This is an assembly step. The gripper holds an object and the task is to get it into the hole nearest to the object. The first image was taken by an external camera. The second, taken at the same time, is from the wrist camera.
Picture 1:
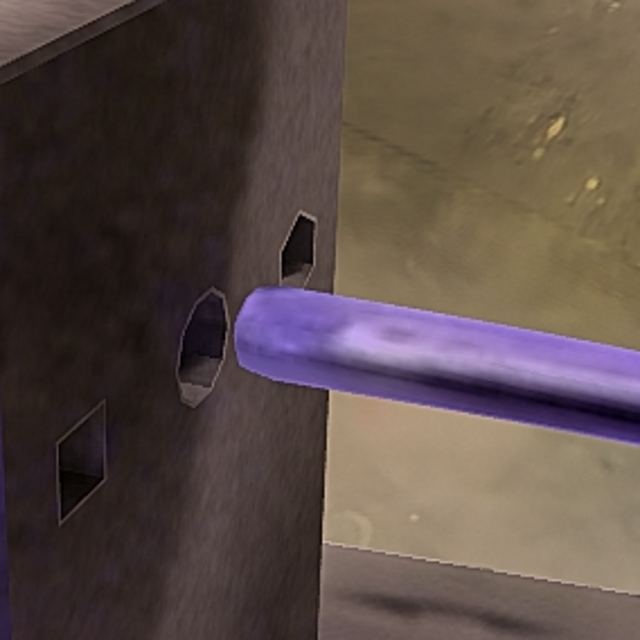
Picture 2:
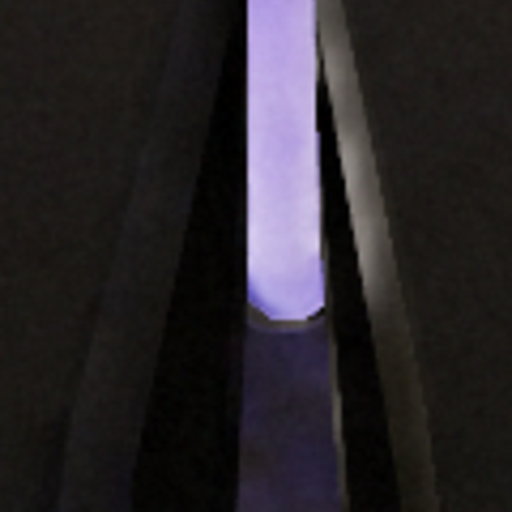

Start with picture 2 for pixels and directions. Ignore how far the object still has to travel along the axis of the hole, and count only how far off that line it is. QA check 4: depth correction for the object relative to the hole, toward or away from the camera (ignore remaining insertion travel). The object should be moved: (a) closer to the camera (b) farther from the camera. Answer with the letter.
b

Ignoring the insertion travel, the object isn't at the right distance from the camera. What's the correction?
Move it farther from the camera.

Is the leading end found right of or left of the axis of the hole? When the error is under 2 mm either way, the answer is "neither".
neither
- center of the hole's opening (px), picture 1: (203, 347)
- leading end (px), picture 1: (241, 325)
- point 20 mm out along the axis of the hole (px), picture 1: (478, 401)
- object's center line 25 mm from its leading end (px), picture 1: (586, 396)
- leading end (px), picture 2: (289, 281)
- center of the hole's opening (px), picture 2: (285, 266)
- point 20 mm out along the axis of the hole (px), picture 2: (272, 78)
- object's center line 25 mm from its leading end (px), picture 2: (277, 36)
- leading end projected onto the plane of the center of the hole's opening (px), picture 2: (291, 306)
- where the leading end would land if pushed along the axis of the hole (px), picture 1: (201, 317)

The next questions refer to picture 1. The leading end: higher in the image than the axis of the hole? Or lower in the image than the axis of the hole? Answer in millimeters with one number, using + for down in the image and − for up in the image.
-2
